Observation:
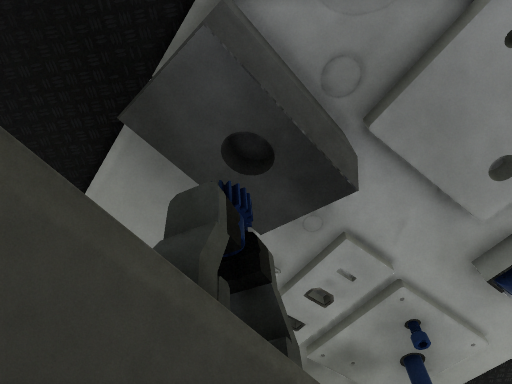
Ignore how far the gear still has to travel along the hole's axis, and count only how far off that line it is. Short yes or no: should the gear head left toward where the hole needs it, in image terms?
No
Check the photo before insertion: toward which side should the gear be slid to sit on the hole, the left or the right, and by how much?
The right, 3.6 mm
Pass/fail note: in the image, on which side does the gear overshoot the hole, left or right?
Left
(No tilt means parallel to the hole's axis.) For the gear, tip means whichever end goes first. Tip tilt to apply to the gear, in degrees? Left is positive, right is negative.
-15°
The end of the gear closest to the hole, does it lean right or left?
It leans left.
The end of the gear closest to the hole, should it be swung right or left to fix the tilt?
It should be swung right.
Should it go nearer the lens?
No
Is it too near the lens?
Yes
